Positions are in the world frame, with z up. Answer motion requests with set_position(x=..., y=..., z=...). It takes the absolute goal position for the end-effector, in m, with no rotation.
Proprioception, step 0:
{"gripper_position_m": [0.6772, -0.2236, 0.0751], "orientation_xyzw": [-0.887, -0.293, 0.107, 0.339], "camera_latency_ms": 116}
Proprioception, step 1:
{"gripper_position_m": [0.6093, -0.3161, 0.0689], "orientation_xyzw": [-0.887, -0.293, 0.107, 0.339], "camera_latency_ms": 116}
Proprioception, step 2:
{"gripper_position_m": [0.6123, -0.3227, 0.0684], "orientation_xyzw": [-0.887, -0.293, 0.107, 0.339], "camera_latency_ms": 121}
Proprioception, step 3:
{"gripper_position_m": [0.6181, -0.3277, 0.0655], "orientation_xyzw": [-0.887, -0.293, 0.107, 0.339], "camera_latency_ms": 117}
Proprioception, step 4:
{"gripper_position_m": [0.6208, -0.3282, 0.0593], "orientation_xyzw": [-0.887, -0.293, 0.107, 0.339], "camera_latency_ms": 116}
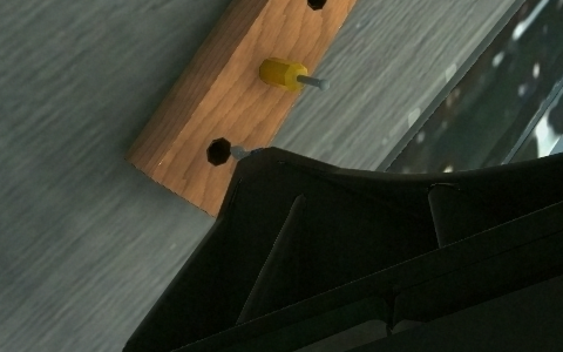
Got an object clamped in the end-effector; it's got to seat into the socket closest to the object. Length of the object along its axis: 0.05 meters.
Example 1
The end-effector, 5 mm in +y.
set_position(x=0.6208, y=-0.3232, z=0.0593)
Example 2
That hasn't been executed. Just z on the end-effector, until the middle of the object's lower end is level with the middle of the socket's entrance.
set_position(x=0.6208, y=-0.3282, z=0.0539)
